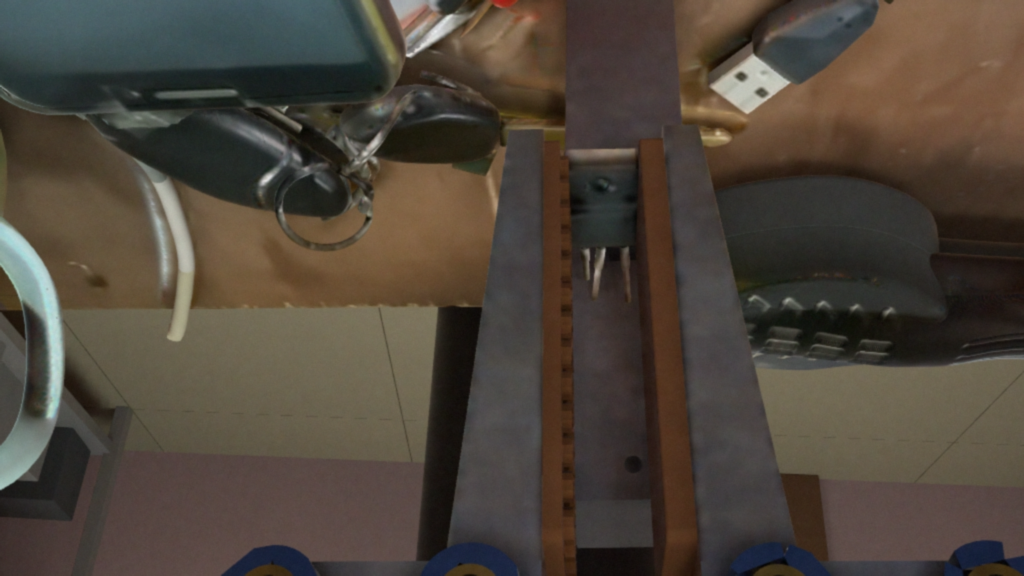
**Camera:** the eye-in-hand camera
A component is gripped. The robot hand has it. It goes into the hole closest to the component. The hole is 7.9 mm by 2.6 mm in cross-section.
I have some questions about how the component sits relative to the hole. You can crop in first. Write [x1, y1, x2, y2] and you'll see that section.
[450, 160, 730, 440]
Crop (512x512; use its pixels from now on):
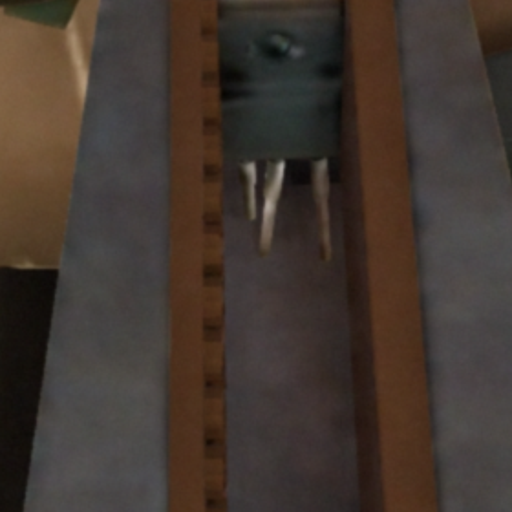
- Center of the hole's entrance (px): [324, 171]
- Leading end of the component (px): [295, 257]
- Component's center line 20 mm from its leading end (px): [276, 105]
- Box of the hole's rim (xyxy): [279, 157, 370, 185]
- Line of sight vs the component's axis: 35°
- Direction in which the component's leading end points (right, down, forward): [0.15, 0.58, 0.80]
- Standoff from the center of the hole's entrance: 1.8 mm
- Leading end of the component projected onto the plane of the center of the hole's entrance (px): [297, 268]

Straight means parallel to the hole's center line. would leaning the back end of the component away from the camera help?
no

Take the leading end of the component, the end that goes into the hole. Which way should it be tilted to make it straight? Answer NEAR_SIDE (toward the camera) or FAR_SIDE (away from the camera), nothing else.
FAR_SIDE

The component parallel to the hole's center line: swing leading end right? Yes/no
Yes

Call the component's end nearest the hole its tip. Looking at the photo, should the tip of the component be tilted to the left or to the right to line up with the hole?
To the right.

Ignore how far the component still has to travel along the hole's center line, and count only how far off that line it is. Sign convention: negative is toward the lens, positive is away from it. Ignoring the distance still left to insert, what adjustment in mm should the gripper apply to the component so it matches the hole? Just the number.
9.2

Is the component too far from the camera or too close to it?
Too close to the camera, by 9.2 mm.

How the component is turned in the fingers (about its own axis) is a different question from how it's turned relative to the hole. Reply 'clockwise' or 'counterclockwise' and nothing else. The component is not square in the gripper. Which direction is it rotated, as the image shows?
clockwise

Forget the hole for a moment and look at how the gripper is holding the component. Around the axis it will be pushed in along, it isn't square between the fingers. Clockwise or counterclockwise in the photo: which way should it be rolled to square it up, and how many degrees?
counterclockwise, 3 degrees

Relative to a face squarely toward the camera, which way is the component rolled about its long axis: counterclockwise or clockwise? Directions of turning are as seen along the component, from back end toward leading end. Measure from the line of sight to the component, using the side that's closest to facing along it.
Clockwise

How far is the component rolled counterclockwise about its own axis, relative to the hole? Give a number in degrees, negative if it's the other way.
-1
